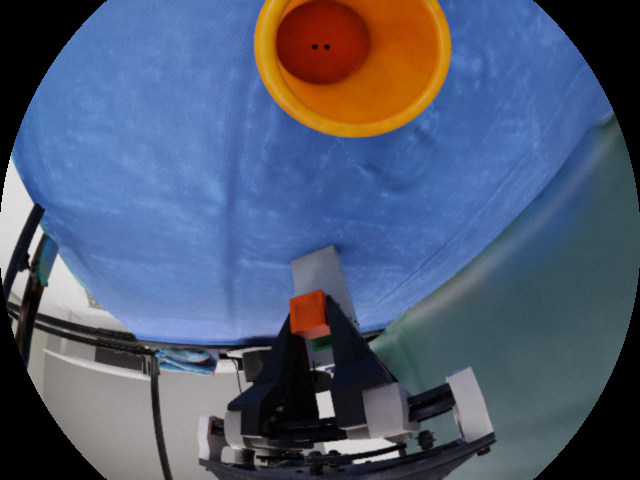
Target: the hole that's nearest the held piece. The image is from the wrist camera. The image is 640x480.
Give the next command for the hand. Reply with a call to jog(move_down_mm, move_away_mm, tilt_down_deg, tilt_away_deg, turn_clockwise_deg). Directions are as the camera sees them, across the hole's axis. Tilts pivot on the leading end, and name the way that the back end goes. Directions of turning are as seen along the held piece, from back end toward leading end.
jog(5.3, 3.5, 1, -6, -3)
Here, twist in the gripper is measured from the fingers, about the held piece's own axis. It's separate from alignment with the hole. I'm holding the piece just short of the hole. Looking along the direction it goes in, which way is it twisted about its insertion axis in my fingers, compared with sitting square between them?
Clockwise
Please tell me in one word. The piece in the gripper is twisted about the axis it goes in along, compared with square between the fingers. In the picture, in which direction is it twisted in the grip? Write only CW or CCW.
CW
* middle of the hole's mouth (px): [327, 330]
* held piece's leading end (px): [322, 320]
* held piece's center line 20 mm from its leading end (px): [309, 312]
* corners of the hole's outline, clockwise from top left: [310, 320], [338, 311], [345, 340], [316, 348]
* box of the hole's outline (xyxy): [310, 311, 345, 348]
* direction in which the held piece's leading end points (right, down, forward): [0.44, 0.54, 0.72]
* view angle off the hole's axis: 21°
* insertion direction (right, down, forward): [0.36, 0.50, 0.78]
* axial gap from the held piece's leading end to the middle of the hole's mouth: 27.5 mm
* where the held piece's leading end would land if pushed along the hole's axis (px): [333, 326]
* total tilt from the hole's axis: 6°
